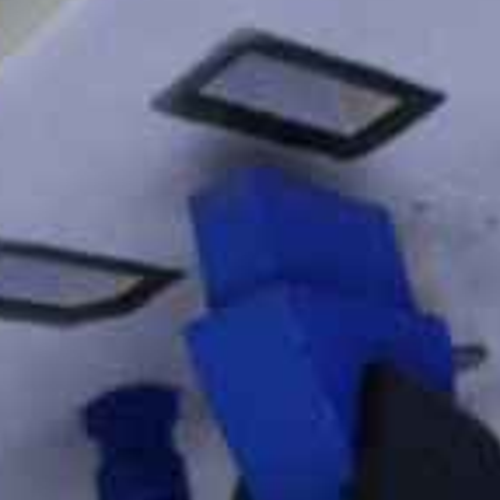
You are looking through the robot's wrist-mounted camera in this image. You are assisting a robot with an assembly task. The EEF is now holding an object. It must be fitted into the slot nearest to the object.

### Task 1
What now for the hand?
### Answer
Tilt the object's tail end 3° closer to the camera, pivoting on its leading end. Turn it 7° counterclockwise, as seen from its tail end. Move the object 3.1 mm right and 1.6 mm closer to the camera. Then slide it straight in.
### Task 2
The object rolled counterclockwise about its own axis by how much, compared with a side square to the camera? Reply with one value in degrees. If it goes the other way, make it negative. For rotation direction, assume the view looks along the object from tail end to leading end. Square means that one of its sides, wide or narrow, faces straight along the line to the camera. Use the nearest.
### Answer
+34
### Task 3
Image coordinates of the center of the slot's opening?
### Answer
[304, 101]
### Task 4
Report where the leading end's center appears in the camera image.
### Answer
[292, 203]
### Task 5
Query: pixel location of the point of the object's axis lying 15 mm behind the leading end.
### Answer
[337, 394]
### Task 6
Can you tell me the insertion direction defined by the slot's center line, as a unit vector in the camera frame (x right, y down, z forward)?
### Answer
[-0.17, -0.78, 0.60]
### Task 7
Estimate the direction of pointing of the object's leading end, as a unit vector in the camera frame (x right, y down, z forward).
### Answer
[-0.17, -0.81, 0.56]
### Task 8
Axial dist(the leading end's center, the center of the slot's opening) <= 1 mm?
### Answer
no
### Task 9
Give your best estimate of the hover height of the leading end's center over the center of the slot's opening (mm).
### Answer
7.7 mm
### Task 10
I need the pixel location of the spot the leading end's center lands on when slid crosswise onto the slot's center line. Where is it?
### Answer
[327, 185]
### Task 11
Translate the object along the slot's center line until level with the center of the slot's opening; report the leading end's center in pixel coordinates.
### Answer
[271, 119]
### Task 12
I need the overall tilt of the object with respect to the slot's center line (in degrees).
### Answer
3°
